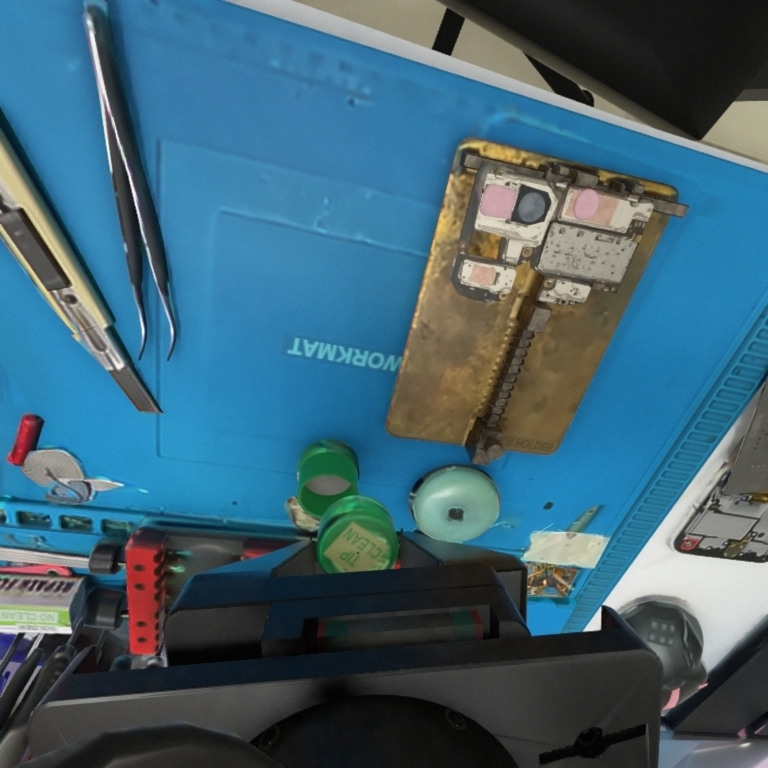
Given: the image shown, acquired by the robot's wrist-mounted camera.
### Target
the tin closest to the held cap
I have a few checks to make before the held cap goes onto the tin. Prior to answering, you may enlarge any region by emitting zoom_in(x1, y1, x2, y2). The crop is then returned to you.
zoom_in(250, 410, 470, 630)
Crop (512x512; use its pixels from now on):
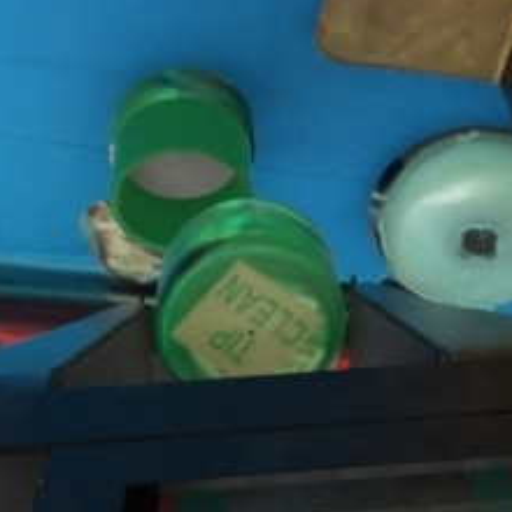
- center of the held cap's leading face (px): (248, 283)
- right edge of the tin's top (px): (253, 198)
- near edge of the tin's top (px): (179, 145)
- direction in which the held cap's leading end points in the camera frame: [-0.08, -0.13, 0.99]
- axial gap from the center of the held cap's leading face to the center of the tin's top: 21 mm
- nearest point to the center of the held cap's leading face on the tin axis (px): (180, 289)
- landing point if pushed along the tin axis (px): (243, 196)
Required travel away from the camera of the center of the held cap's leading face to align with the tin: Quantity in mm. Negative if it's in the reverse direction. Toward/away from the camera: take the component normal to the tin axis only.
1
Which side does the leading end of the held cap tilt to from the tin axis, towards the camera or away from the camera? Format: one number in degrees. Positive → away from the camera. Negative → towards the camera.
22
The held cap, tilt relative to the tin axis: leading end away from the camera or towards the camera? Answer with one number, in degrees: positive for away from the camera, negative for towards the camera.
22
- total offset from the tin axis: 11 mm
